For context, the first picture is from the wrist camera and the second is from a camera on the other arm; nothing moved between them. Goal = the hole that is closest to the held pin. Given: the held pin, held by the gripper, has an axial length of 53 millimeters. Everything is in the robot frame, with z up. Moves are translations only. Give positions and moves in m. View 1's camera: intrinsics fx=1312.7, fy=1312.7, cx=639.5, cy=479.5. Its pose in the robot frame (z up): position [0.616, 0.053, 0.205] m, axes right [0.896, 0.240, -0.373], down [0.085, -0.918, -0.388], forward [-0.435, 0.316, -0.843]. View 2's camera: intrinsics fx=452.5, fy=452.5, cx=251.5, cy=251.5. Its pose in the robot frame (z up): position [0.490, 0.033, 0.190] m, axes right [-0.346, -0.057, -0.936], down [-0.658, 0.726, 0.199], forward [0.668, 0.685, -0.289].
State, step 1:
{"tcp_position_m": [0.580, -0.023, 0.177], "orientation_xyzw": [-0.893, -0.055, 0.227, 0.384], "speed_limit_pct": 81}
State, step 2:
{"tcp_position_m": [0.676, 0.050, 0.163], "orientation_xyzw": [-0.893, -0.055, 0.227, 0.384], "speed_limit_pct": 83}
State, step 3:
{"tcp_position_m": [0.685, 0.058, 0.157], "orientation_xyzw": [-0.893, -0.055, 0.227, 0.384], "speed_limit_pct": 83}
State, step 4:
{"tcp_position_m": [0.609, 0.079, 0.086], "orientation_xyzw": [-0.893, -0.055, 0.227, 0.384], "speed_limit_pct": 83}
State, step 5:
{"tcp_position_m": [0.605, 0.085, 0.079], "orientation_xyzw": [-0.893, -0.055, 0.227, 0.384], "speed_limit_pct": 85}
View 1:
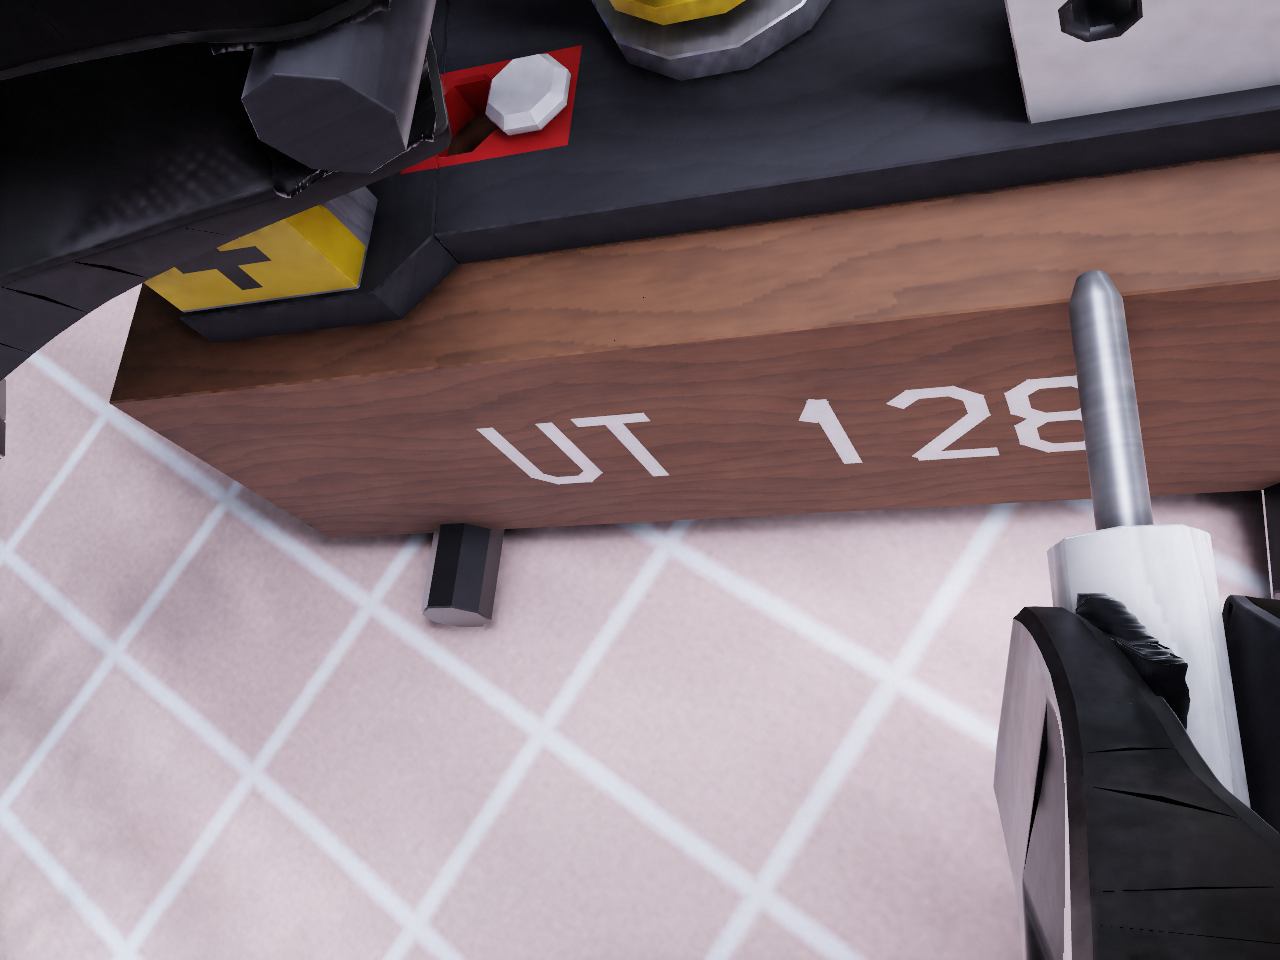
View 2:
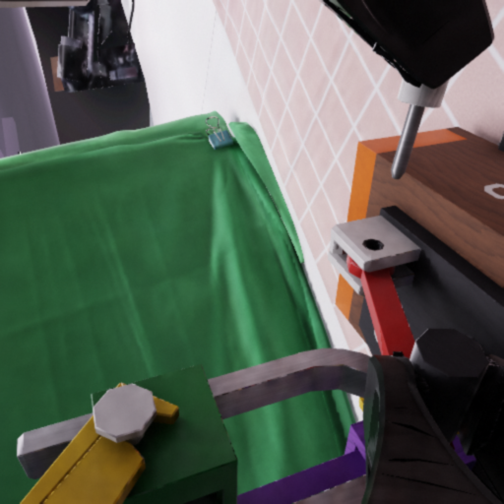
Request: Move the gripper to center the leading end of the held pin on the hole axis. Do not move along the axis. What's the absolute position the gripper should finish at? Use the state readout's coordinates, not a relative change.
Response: [0.607, 0.085, 0.082]
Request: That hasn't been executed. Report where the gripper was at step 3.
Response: [0.685, 0.058, 0.157]
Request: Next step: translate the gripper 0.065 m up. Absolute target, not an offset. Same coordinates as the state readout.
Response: [0.605, 0.085, 0.144]
